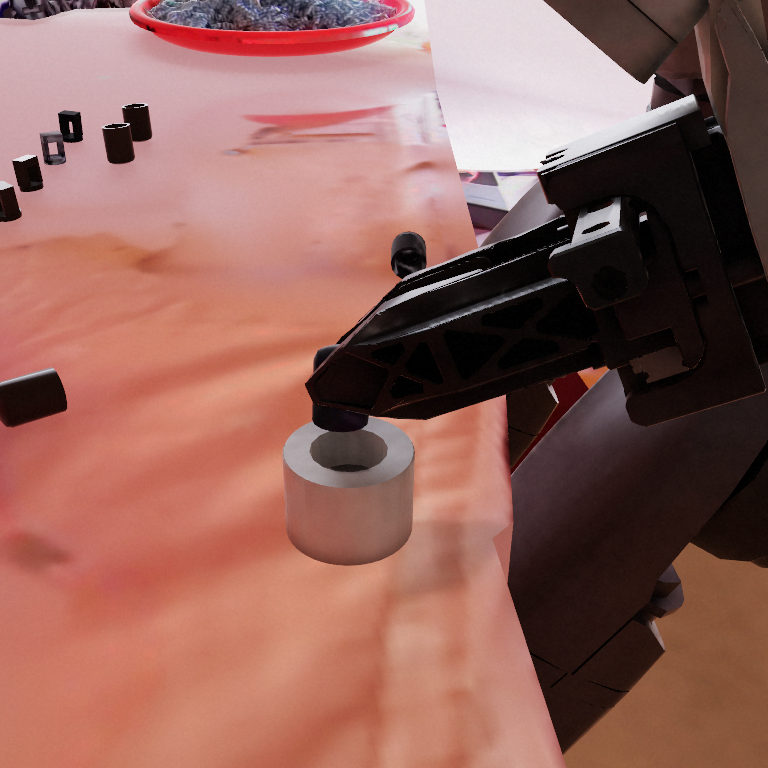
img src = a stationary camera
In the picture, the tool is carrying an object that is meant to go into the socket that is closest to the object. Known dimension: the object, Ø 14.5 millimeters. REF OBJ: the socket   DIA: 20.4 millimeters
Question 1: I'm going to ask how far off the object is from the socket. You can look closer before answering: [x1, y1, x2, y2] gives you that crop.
[270, 360, 450, 540]
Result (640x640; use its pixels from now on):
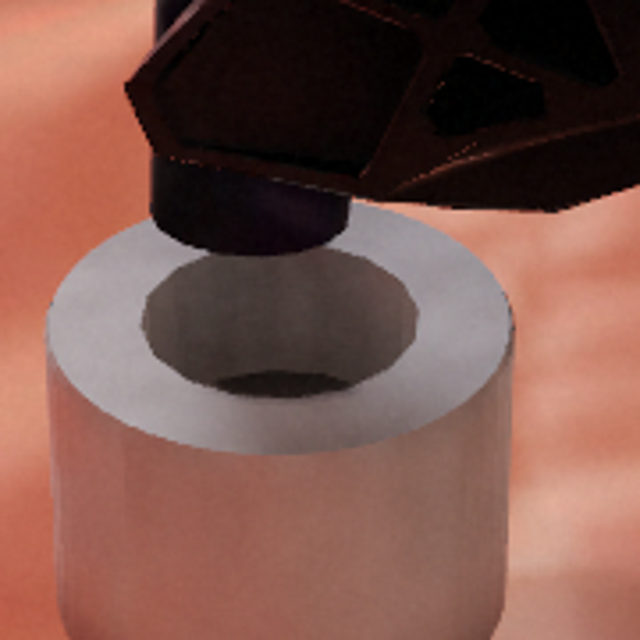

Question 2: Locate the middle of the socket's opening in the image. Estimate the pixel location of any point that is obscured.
[280, 317]

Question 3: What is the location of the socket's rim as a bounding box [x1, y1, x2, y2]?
[142, 242, 417, 398]

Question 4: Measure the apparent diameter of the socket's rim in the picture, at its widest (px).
275

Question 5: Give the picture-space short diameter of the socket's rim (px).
154

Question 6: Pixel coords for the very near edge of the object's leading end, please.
[250, 257]

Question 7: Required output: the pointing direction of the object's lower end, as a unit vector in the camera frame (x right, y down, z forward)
[-0.05, 0.92, 0.40]

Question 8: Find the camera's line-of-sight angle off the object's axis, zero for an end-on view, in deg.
65

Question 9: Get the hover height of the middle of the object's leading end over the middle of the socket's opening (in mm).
8.1

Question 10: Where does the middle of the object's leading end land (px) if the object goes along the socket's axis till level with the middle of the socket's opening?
[251, 304]

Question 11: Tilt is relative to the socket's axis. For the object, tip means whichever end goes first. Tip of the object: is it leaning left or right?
Left.

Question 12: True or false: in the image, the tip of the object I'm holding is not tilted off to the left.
False

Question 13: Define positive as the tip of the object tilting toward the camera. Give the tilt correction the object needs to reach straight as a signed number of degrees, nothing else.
-7

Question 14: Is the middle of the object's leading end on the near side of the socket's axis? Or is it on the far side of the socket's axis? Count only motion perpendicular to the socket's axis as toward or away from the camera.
Far side

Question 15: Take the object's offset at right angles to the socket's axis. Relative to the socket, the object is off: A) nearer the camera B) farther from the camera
B

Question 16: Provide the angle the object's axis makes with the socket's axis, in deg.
7
